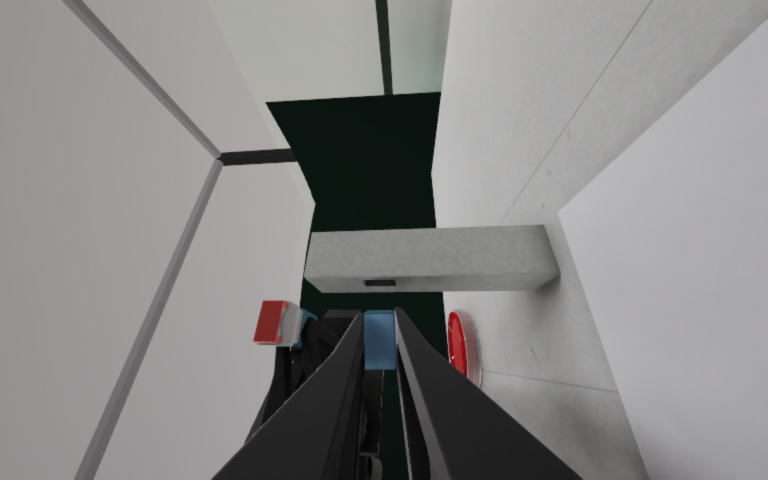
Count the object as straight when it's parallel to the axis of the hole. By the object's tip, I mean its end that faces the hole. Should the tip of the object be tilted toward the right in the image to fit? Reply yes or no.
yes
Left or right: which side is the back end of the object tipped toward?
Right
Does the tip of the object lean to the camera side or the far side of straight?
It leans to the camera side, by 17°.
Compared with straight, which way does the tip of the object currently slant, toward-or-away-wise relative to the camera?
Toward the camera
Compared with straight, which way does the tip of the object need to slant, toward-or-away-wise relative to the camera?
Away from the camera
